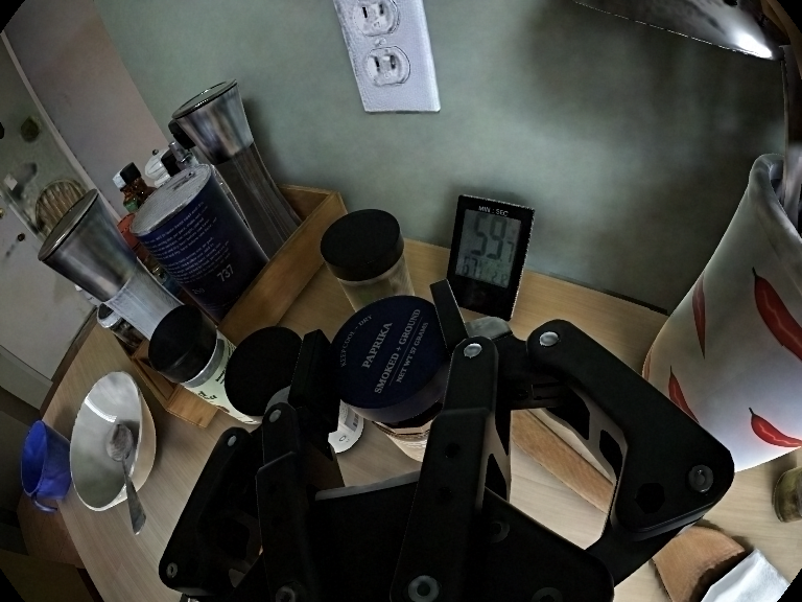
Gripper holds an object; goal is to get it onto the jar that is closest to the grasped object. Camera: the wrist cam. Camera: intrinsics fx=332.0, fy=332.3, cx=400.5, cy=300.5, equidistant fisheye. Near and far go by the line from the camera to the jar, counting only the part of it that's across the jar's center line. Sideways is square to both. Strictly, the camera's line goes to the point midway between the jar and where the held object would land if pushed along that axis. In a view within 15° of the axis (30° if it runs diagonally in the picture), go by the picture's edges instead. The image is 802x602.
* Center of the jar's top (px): (405, 379)
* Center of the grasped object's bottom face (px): (396, 363)
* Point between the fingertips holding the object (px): (382, 323)
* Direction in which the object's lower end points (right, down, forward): [0.37, 0.64, 0.68]
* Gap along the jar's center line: 13.5 mm
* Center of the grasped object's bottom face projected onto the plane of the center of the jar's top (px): (402, 376)
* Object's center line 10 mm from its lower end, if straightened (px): (390, 352)
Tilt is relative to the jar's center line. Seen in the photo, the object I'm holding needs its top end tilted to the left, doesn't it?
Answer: No
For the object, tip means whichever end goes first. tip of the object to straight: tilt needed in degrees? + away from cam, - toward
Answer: +11°
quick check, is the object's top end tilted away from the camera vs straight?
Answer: yes
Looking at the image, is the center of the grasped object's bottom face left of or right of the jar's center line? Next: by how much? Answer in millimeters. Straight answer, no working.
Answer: Left, 0.6 mm
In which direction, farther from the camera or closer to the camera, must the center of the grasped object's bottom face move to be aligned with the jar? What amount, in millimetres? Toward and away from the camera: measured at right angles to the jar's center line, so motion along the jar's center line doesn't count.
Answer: Closer, 1.9 mm
